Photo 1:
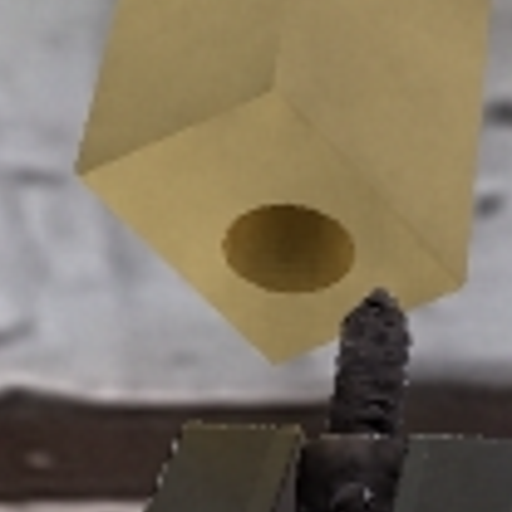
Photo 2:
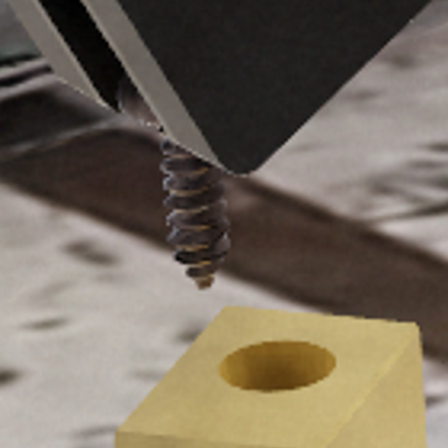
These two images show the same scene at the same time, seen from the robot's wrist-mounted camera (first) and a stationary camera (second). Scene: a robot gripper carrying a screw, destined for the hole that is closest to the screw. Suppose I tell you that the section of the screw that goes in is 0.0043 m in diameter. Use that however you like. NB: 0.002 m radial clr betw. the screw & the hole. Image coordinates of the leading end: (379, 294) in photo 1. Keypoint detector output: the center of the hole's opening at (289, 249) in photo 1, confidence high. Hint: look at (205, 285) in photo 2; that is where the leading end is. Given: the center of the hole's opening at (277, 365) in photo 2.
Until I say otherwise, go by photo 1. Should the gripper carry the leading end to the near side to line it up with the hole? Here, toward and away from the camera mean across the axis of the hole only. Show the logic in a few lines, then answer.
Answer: Photo 1: leading end at (379, 294), hole at (289, 249)
Photo 2: leading end at (205, 285), hole at (277, 365)
Let g be the gap along the axis, d the offset away from photo 1's camera, and s the offset to the right in photo 1
s ≈ 5.9 mm
In photo 1 it looks 2.0 mm out along the axis: 0.75 g + 0.66 d - 0.01 s = 2.0
In photo 2 it looks -4.6 mm across the axis (right is positive): 0.89 d - 0.46 s = -4.6
Solving: g = 4.6 mm, d = -2.1 mm
Answer: No
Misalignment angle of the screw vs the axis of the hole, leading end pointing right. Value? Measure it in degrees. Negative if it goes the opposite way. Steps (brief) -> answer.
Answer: Leading end at (379, 294)
10 mm back along its center line: (361, 426)
If it were straight, that would be at (362, 427)
The difference has a component of 1.0 px left
At about 17.35 px/mm, that's 1.0 / 17.35 = 0.1 mm
Its tail end leans asin(0.1 / 10) = 1° that way, so its leading end points right
Answer: 1
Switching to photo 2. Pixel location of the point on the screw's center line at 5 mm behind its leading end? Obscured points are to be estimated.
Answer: (199, 220)
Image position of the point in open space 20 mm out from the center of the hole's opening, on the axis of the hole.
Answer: (256, 101)
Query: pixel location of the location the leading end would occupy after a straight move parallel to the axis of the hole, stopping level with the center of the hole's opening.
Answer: (210, 345)
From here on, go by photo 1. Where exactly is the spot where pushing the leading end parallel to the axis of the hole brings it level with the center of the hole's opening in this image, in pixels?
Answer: (386, 236)
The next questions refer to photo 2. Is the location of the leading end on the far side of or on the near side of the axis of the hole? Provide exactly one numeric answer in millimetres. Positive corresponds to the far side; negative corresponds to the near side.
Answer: 4.3
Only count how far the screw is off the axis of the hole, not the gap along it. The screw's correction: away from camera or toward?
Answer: Toward the camera.
